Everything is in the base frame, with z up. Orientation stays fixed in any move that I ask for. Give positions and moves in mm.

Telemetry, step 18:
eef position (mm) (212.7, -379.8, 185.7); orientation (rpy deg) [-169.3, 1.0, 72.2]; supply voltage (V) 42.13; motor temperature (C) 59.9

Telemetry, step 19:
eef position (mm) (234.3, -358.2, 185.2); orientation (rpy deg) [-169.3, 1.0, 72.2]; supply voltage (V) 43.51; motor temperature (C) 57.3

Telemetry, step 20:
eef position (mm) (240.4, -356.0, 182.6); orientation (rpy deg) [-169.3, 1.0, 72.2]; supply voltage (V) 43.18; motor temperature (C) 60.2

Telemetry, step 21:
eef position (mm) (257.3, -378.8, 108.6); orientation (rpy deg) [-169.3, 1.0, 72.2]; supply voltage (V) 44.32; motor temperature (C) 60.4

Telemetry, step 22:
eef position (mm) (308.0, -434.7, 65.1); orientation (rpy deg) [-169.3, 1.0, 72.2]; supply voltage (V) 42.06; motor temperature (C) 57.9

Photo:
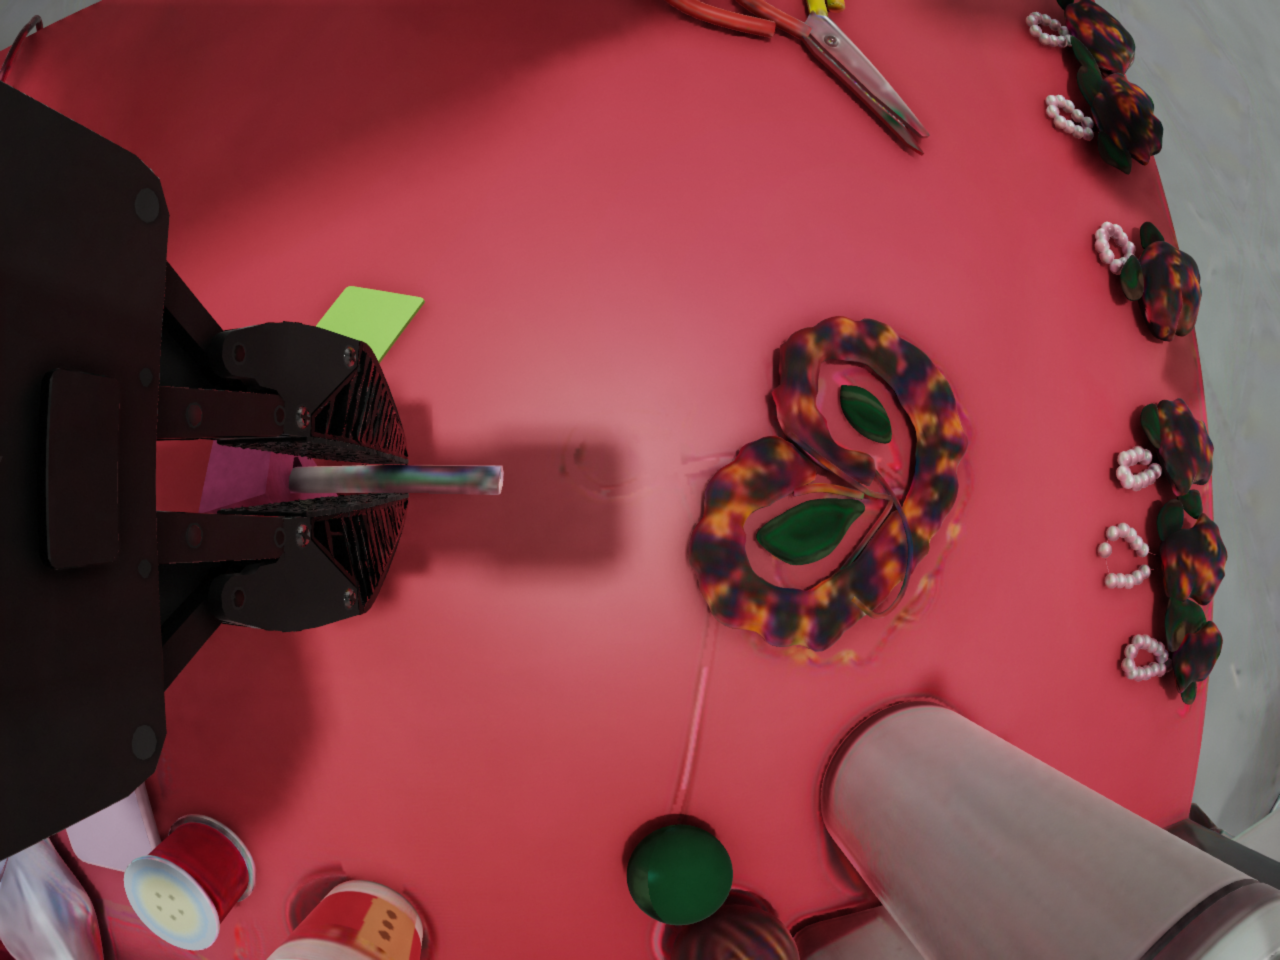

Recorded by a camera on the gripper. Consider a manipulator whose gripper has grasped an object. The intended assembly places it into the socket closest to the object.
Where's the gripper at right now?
(308.0, -434.7, 65.1)
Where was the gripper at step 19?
(234.3, -358.2, 185.2)
